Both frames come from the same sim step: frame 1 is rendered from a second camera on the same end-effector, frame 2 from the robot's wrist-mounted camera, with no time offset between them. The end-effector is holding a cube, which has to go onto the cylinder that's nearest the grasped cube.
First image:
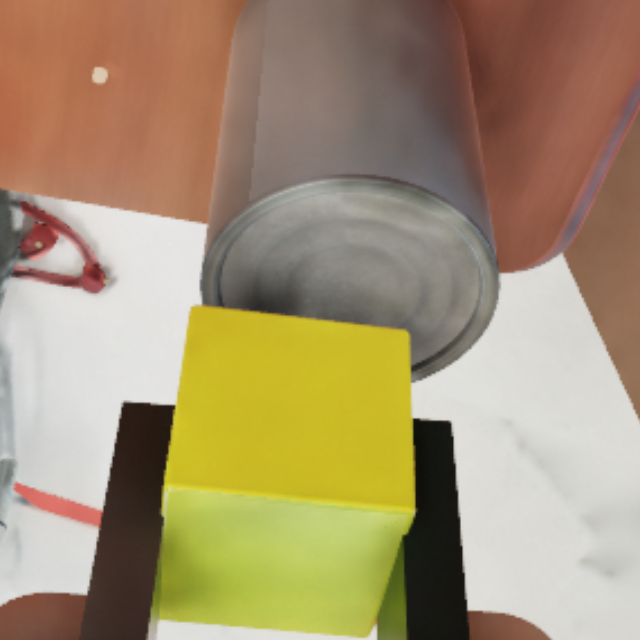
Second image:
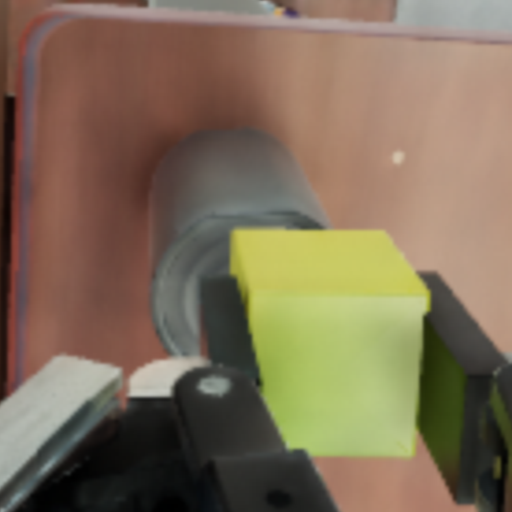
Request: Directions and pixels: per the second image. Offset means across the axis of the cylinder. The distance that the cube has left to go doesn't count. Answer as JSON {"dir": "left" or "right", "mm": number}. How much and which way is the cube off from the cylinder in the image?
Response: {"dir": "right", "mm": 9.5}

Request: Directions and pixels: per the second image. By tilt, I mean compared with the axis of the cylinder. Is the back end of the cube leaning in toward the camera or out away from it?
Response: toward

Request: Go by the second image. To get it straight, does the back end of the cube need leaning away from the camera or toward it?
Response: Away from the camera

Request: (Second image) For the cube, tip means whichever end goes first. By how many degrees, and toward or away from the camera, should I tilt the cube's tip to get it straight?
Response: 1.6 degrees, toward the camera.

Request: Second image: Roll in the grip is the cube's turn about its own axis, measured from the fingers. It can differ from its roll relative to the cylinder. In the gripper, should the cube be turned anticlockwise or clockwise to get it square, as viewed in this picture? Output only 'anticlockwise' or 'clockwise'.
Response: anticlockwise

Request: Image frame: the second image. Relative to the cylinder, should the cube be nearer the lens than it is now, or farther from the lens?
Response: Farther
